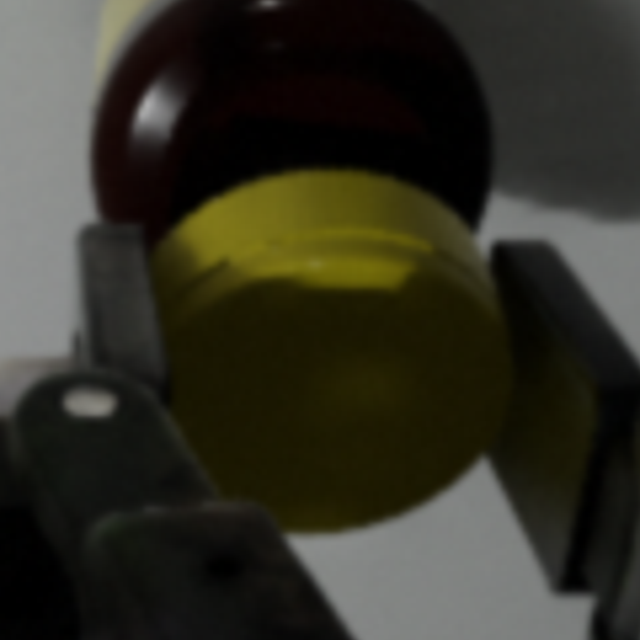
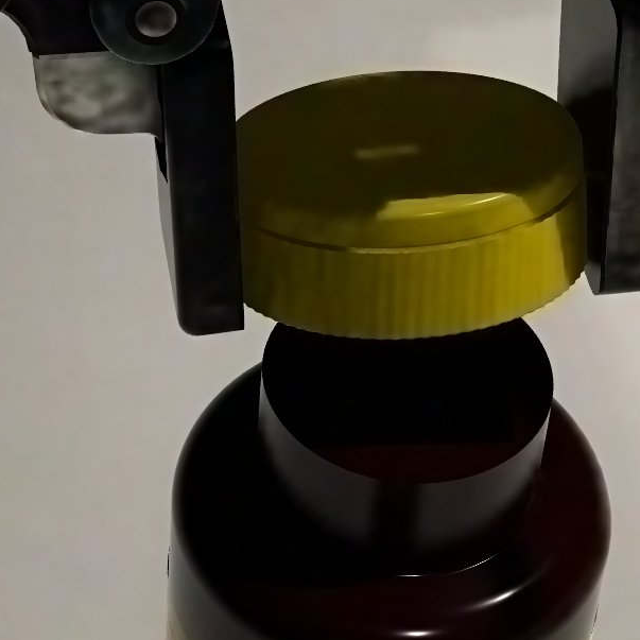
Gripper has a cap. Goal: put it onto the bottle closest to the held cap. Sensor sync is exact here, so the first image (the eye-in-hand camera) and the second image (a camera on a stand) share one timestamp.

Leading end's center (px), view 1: (310, 319)
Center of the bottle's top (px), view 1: (312, 214)
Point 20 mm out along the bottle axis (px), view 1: (334, 274)
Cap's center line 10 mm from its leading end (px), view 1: (322, 382)
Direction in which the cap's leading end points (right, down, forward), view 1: [-0.01, -0.60, 0.80]
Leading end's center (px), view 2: (403, 257)
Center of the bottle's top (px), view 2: (407, 373)
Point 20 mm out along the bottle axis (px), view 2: (424, 242)
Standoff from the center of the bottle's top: 9 mm
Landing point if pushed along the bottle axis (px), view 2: (397, 314)
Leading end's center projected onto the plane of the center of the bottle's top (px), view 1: (302, 291)
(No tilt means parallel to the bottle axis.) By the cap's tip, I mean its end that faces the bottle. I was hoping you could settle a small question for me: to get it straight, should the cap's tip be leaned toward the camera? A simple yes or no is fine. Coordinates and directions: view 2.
No
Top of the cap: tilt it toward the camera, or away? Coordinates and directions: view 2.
Toward
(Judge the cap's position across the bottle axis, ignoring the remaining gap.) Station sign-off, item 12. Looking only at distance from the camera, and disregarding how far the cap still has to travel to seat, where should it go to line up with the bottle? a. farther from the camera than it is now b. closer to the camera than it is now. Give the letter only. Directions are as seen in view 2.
b
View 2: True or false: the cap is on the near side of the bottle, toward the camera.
False
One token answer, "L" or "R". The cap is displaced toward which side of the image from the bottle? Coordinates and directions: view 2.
L
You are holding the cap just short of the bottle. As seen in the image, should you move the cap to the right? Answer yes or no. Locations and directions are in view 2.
Yes
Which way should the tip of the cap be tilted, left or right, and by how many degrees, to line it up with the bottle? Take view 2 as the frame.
Left, 8.3 degrees
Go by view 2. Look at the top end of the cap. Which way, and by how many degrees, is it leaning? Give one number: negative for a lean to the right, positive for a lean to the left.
+8.3°
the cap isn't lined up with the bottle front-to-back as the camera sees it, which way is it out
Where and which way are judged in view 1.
back, away from the camera
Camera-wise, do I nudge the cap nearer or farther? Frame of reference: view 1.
nearer
